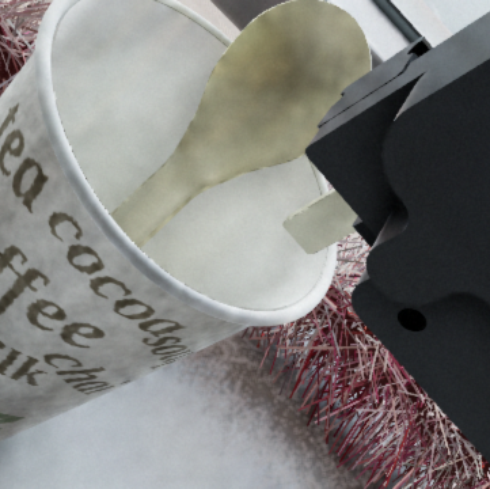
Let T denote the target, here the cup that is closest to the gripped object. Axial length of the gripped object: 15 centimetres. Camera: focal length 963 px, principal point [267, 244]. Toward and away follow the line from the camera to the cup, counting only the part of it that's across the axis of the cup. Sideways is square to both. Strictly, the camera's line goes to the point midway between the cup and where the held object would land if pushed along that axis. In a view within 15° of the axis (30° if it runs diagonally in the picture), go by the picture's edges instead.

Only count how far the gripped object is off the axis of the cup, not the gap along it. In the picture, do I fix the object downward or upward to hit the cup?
Fix it upward in the picture.
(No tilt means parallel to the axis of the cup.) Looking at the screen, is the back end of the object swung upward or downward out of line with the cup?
downward
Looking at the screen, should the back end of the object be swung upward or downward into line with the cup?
upward
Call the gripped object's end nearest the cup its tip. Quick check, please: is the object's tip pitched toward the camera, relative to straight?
No
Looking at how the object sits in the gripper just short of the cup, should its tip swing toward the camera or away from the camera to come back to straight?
Its tip should swing 11° toward the camera.
